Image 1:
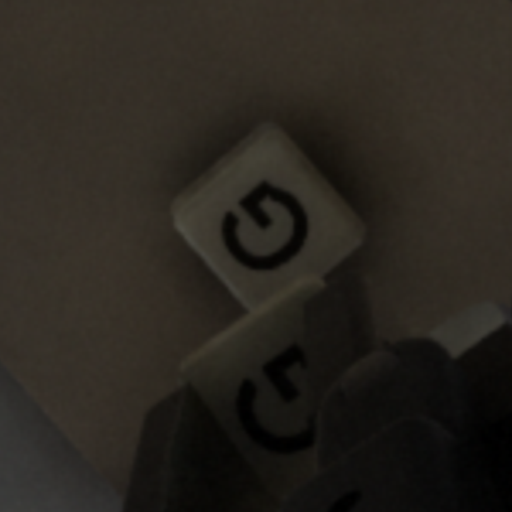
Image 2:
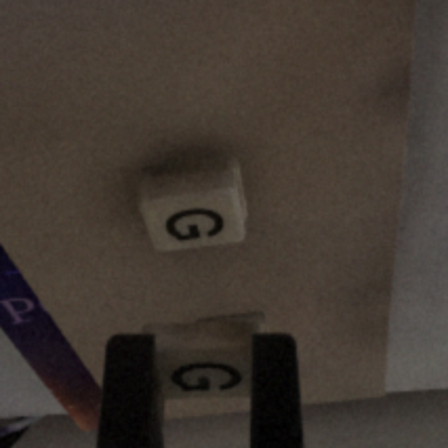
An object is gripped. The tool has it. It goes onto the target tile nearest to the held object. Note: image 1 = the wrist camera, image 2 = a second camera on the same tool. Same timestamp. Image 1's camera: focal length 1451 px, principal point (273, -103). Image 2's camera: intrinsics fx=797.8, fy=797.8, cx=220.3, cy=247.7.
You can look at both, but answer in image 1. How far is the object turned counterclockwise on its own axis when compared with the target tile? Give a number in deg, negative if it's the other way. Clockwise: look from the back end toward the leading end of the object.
-6
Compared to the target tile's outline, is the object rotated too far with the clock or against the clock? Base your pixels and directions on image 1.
with
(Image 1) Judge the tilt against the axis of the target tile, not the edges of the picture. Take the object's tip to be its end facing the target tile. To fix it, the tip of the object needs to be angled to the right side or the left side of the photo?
It needs to be angled to the right side.
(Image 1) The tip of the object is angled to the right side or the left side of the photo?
It is angled to the left side.
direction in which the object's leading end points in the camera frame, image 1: [0.00, -0.03, 1.00]
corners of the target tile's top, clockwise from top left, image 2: (135, 201), (235, 188), (246, 243), (155, 254)
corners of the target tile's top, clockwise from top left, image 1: (168, 222), (275, 130), (370, 239), (262, 330)
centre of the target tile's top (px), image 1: (268, 230)
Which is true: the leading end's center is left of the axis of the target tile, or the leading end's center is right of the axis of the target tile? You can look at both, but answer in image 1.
right
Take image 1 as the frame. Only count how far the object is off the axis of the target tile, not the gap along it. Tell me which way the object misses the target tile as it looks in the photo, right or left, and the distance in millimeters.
Right, 6.7 millimeters
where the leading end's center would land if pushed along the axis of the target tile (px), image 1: (306, 293)
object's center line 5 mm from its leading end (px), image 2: (203, 376)
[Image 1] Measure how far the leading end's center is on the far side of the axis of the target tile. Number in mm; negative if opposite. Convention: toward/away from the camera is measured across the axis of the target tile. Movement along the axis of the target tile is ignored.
+7.3
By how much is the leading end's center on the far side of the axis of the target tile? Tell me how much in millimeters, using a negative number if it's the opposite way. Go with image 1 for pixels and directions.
+7.3
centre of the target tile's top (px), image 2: (193, 223)
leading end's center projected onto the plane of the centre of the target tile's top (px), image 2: (194, 193)
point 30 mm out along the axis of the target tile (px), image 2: (201, 359)
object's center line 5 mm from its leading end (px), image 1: (294, 400)
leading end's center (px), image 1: (293, 384)
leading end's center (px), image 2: (203, 349)
